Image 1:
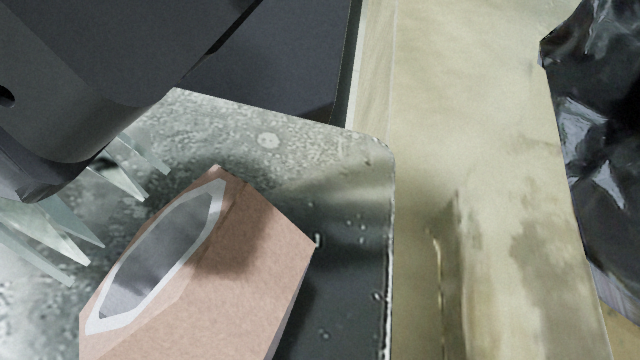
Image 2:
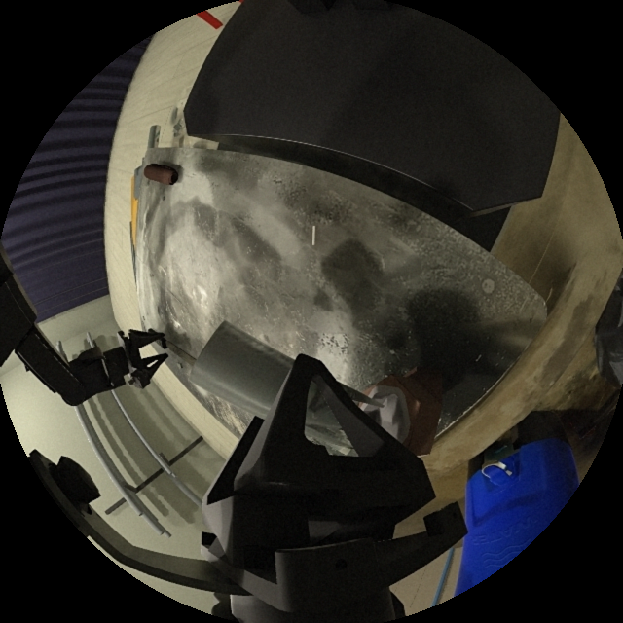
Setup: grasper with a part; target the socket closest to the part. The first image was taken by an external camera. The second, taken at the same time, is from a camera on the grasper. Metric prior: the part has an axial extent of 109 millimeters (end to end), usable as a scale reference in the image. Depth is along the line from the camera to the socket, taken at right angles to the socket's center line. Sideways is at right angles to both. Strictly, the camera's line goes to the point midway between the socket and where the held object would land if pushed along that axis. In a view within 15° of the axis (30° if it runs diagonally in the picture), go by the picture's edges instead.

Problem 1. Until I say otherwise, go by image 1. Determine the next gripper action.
Tilt the part's back end 11 degrees nearer to the camera, pivoting on its leading end. Shift the part 4.4 mm further from the camera. Then guide it straight in.
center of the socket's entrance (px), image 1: [155, 253]
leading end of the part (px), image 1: [123, 228]
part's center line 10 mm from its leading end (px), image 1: [89, 204]
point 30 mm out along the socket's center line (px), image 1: [62, 181]
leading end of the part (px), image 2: [366, 425]
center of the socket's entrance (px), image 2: [380, 420]
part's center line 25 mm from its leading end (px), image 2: [336, 414]
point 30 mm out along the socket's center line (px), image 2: [345, 416]
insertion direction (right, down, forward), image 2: [0.88, 0.34, 0.32]
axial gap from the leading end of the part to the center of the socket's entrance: 11.9 mm
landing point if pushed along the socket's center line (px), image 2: [379, 426]
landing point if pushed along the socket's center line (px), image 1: [159, 256]
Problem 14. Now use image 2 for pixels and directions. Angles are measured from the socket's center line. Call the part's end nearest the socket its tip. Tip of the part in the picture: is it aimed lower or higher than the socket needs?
lower
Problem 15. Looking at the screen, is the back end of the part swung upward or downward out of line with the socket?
upward
